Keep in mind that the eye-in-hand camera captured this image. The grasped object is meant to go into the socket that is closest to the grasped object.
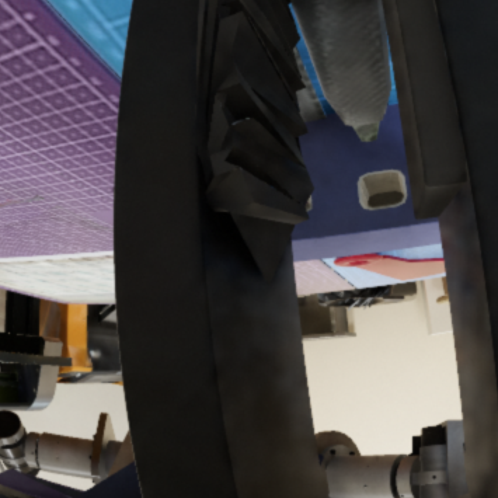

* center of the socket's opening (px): [382, 189]
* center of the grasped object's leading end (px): [369, 140]
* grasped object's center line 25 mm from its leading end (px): [358, 92]
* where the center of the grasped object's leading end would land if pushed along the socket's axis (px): [375, 163]
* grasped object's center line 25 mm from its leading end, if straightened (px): [355, 91]
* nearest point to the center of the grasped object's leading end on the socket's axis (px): [376, 168]
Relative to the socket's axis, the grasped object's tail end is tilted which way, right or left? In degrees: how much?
right, 1 degree
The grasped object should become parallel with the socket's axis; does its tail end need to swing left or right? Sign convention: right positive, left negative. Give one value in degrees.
-1
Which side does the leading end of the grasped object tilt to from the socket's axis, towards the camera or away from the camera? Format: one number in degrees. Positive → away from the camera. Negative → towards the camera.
+1
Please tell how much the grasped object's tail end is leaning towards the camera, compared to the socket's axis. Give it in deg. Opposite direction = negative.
+1
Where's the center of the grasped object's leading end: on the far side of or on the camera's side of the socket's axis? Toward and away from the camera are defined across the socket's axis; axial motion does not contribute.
far side
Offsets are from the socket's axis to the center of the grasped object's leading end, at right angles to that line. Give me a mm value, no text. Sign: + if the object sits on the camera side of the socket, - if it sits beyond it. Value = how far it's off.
-8.3
